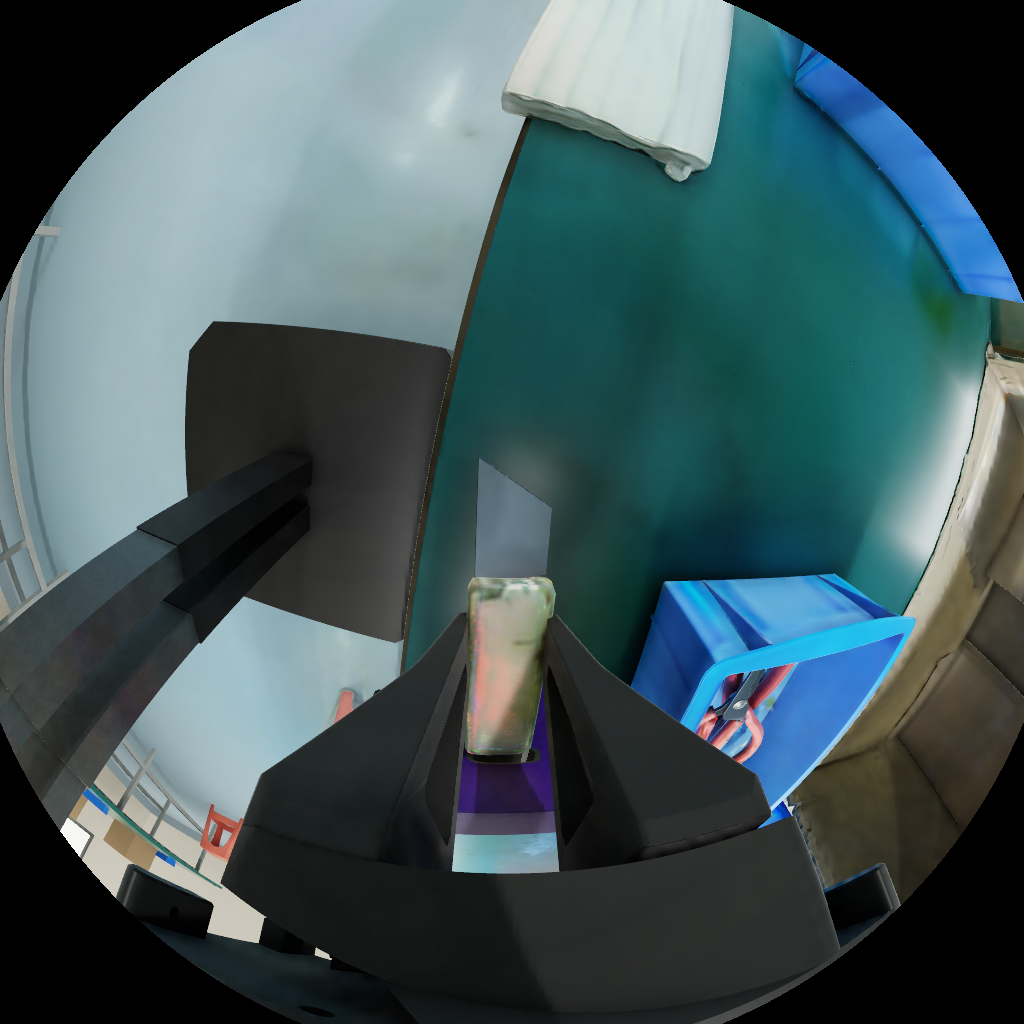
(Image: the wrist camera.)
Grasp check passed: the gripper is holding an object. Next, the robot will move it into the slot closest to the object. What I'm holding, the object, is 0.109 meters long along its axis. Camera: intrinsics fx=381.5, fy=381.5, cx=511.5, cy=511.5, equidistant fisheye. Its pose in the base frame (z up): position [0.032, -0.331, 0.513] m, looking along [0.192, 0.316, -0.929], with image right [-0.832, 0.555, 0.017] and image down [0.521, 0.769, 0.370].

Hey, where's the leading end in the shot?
(497, 750)

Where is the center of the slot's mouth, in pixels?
(503, 755)

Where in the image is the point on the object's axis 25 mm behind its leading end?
(500, 710)

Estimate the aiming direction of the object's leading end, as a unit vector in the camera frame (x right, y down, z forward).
[-0.07, 0.94, 0.34]

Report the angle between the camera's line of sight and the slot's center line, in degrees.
32

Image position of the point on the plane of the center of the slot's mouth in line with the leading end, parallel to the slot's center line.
(496, 758)

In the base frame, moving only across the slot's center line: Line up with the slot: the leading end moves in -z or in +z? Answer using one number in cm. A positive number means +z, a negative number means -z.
-0.15

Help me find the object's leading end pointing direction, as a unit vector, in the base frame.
[0.61, 0.79, 0.02]

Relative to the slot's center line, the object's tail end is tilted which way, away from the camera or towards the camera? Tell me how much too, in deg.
1° away

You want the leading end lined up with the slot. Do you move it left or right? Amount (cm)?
0.28 cm right

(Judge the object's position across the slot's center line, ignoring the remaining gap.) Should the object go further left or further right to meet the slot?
right

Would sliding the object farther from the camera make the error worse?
No

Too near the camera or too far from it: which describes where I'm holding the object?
Too near the camera.
